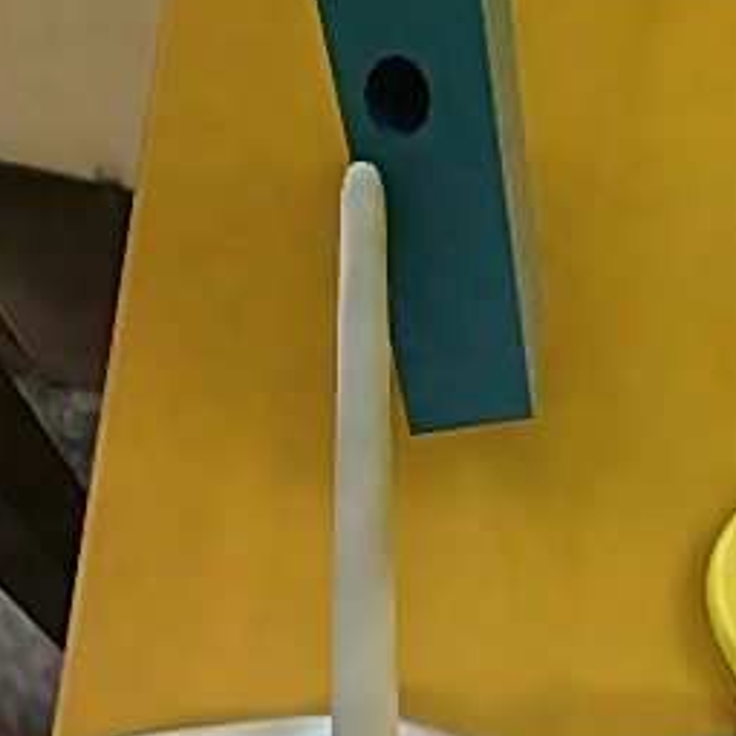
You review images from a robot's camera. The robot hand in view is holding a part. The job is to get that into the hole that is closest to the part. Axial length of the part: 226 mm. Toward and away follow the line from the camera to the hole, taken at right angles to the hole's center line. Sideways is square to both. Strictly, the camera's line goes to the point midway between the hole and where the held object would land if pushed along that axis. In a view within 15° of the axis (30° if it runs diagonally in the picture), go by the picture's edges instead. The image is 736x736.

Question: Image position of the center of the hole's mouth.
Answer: (397, 98)
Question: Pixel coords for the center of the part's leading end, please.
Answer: (362, 174)
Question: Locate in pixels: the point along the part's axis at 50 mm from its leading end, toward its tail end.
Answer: (363, 535)
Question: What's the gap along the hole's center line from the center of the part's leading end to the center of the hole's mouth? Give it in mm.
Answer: 6 mm
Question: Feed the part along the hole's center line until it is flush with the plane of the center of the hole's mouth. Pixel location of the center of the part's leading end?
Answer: (370, 149)
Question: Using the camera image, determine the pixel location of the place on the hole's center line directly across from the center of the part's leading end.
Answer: (390, 122)
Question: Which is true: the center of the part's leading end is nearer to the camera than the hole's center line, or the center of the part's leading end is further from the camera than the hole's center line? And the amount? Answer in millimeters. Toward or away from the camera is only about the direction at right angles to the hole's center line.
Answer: further, 6 mm
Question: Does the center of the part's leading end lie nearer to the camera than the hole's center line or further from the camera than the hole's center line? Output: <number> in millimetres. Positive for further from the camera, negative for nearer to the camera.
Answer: +6
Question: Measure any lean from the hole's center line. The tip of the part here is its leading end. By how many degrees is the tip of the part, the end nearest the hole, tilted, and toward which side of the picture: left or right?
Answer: 11° to the left
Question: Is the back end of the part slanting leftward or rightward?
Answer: It slants rightward.
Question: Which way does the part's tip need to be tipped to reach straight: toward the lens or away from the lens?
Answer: Away from the lens, by 11°.
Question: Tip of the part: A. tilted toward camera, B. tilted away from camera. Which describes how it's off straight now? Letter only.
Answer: A
